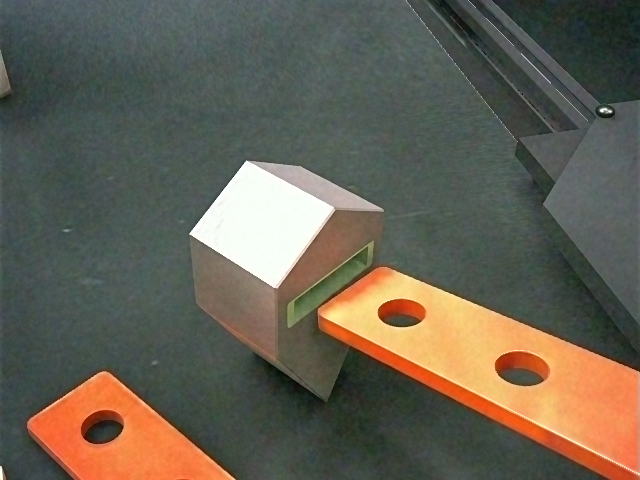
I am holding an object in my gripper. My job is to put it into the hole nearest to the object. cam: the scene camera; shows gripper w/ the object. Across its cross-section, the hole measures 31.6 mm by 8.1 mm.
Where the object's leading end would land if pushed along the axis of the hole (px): [333, 286]
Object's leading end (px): [348, 295]
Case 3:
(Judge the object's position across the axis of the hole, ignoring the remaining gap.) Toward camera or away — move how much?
1.9 mm toward the camera.
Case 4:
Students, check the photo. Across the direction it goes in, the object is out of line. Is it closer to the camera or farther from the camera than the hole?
Farther
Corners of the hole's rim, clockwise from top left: [294, 301], [368, 245], [366, 266], [294, 322]
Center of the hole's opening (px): [332, 283]
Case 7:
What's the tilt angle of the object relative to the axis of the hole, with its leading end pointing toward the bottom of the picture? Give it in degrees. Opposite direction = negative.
5
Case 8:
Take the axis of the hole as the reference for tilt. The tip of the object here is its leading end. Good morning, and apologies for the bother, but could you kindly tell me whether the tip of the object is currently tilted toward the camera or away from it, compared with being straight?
Away
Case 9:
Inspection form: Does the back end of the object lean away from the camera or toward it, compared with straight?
The back end leans 7° toward the camera.
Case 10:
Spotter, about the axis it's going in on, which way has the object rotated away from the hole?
Clockwise
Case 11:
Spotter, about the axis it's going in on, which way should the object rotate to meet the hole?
Counterclockwise
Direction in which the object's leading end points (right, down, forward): [-0.74, -0.31, 0.60]
